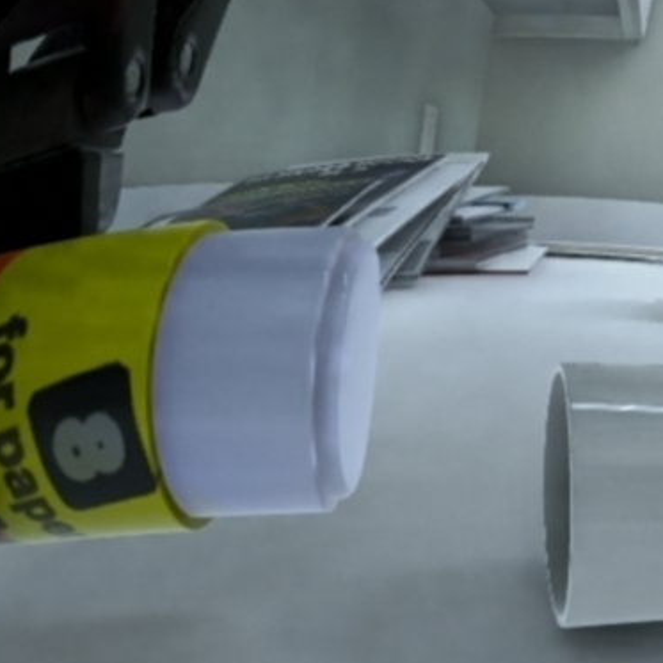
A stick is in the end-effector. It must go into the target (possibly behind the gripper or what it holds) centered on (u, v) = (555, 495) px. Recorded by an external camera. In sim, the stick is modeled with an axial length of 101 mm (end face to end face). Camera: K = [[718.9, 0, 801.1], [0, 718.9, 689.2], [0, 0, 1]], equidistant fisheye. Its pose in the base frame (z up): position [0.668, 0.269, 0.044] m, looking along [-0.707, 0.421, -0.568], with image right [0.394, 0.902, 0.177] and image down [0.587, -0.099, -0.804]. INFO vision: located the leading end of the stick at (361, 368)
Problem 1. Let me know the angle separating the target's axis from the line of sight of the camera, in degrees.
84 deg
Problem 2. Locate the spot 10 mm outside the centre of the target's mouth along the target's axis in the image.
(464, 500)
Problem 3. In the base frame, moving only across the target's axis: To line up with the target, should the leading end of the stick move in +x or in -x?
-x
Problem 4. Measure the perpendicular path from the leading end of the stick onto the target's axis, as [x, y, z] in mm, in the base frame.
[-3.9, 0.0, -15.7]
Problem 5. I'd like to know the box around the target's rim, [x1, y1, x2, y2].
[543, 371, 570, 617]
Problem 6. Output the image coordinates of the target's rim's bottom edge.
(557, 615)
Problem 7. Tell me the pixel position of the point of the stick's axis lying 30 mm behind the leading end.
(87, 386)
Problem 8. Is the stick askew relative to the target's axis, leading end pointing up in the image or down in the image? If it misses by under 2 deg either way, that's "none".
Down
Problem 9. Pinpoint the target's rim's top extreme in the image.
(557, 371)
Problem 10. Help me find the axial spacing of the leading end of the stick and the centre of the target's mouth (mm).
20.0 mm
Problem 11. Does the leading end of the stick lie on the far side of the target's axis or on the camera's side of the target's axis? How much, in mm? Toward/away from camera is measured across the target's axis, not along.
Camera's side, 8.2 mm
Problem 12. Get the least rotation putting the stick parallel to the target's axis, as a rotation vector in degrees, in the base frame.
[4, 0, 1]
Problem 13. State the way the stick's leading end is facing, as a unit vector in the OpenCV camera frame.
[0.89, -0.03, 0.46]
